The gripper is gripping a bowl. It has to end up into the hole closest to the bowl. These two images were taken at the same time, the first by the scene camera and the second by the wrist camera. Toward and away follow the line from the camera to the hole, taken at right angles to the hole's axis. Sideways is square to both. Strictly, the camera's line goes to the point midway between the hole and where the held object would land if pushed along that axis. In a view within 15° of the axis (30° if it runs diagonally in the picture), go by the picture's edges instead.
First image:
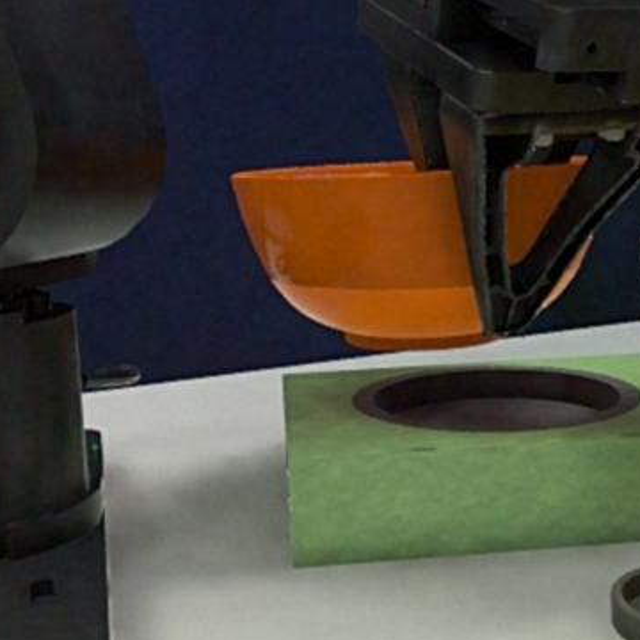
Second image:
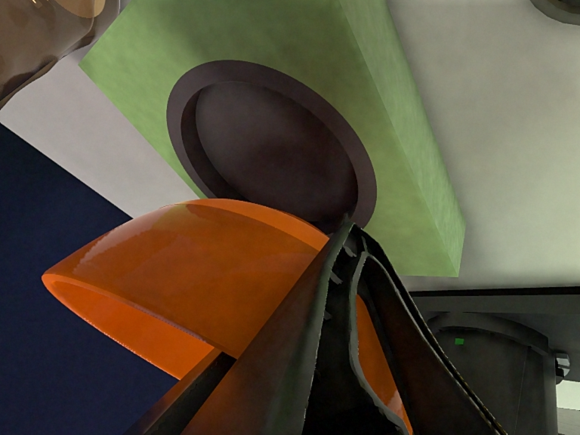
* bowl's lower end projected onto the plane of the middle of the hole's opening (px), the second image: [307, 211]
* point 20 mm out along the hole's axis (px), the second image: [241, 206]
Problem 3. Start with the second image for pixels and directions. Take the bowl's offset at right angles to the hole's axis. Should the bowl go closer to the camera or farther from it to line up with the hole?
Closer
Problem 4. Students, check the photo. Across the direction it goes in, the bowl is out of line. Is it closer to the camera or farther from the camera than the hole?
Farther
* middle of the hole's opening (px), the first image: [495, 394]
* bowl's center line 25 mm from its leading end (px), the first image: [423, 258]
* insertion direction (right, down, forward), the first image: [0.04, 0.99, 0.15]
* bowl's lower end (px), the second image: [285, 251]
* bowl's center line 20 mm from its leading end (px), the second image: [264, 293]
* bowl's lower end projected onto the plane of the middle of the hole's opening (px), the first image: [428, 404]
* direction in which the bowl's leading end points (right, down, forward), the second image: [0.40, -0.72, 0.56]
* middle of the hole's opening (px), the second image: [264, 174]
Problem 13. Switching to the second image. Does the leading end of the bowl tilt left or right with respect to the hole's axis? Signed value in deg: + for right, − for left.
-1
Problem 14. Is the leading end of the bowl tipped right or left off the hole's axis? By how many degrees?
1° left
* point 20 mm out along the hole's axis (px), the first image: [494, 336]
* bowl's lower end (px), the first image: [426, 334]
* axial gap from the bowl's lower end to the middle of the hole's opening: 23 mm
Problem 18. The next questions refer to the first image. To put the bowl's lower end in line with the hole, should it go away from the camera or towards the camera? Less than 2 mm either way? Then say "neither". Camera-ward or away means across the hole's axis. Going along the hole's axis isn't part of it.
away
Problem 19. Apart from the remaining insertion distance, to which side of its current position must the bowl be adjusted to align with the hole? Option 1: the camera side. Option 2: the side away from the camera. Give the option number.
2
